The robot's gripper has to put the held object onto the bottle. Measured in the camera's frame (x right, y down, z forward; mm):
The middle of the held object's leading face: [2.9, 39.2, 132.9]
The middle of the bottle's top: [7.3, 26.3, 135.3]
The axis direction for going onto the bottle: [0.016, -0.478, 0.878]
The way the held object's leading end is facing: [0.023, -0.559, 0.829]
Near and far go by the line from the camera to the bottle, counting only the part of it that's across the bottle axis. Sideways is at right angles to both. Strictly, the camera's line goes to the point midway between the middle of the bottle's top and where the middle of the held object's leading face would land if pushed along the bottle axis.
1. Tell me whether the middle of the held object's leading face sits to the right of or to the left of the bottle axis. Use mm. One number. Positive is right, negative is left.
-4.6
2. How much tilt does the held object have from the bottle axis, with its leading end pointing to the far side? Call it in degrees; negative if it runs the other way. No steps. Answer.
-5
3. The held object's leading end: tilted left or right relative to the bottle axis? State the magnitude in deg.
right, 1°
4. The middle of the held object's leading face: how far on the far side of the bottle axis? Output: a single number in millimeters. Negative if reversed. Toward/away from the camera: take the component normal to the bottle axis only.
10.0
